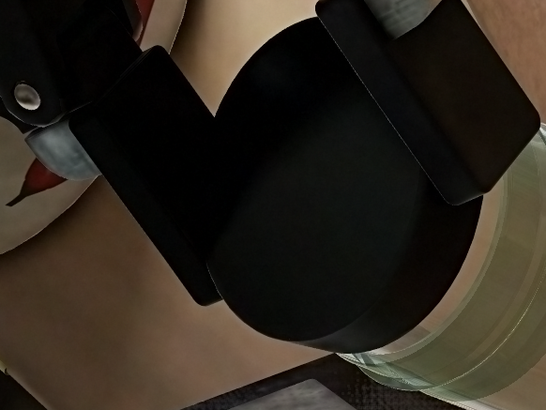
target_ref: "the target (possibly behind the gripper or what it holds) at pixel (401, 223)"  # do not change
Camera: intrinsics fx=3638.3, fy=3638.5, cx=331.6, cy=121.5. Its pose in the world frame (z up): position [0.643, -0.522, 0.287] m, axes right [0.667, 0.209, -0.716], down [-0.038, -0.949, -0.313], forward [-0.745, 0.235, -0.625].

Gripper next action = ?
Swing the gripped component's back end 7° up in the image and 5° farther from the camera, pivoting on its leading end. Shift the gripped component 3 mm down in the image and 2 mm closer to the camera. Then push it straight on.

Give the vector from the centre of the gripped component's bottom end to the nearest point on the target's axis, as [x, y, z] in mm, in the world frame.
[1.2, -3.1, 0.0]

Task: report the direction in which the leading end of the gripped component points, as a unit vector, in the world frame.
[-0.05, 0.15, -0.99]

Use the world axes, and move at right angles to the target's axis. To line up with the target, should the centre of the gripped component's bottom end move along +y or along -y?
-y
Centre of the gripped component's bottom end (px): [364, 189]
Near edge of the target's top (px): [493, 262]
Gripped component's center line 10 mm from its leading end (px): [318, 178]
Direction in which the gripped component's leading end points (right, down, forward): [0.71, 0.17, 0.69]
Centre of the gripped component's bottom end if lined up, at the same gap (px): [365, 208]
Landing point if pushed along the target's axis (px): [400, 204]
